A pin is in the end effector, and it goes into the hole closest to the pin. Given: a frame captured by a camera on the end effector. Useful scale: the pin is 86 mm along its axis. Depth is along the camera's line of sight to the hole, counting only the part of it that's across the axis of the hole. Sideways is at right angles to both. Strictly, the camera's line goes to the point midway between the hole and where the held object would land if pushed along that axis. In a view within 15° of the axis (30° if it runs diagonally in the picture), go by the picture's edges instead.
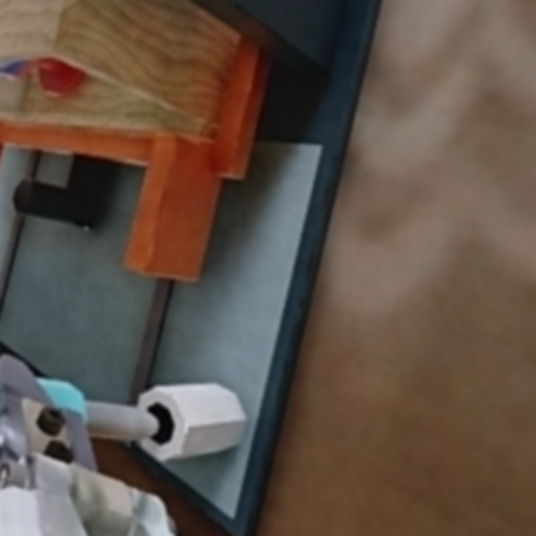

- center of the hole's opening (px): (159, 423)
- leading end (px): (153, 425)
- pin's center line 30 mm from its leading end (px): (91, 418)
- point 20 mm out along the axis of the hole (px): (119, 428)
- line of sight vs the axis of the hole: 41 deg
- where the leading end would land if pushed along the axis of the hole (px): (162, 424)

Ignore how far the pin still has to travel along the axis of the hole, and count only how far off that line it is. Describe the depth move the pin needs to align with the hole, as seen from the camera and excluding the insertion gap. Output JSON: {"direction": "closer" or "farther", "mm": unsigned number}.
{"direction": "farther", "mm": 2}

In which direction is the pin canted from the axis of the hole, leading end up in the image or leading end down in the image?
down

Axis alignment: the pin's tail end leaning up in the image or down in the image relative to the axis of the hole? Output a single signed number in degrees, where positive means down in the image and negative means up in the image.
-7
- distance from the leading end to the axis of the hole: 2 mm
